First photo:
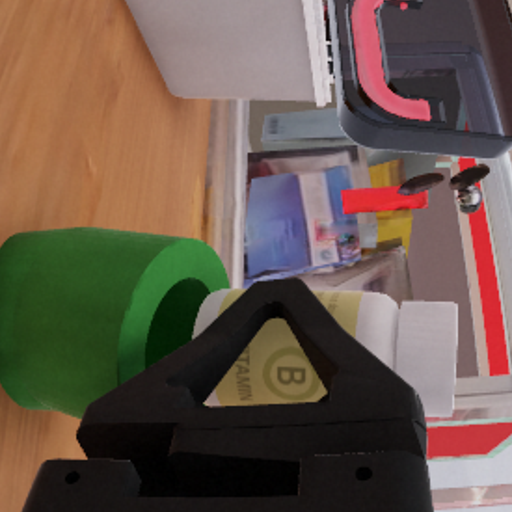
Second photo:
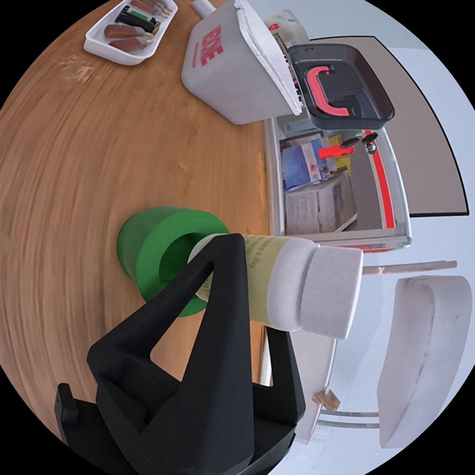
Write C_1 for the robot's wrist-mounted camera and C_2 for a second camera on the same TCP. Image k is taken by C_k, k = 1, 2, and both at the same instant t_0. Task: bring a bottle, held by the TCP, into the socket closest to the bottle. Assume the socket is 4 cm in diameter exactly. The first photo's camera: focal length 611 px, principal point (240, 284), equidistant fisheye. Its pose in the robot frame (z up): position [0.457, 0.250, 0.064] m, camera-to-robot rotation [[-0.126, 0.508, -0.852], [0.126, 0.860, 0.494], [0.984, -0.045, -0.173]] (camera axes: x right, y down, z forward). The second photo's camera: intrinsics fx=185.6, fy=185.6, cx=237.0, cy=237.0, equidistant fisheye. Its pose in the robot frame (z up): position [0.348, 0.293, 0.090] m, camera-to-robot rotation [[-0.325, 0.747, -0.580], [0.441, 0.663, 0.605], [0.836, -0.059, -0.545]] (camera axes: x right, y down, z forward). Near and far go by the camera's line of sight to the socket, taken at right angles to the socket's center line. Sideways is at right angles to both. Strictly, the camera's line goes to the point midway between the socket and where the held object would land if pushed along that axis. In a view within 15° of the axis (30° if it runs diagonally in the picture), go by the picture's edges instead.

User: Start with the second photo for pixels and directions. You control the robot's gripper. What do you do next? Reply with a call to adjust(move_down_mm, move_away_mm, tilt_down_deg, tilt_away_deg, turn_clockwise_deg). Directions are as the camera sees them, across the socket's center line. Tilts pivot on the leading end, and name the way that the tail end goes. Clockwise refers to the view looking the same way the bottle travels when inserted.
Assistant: adjust(6.4, -8.2, 10, 0, 0)
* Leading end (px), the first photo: (211, 348)
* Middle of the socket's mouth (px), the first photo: (183, 343)
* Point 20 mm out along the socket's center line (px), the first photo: (242, 355)
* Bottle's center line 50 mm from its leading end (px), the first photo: (370, 356)
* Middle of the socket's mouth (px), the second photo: (192, 268)
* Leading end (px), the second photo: (212, 266)
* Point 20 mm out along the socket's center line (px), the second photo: (214, 282)
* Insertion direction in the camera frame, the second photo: [-0.68, -0.20, 0.70]
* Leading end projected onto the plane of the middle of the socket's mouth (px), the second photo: (208, 264)
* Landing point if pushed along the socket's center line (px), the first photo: (199, 346)
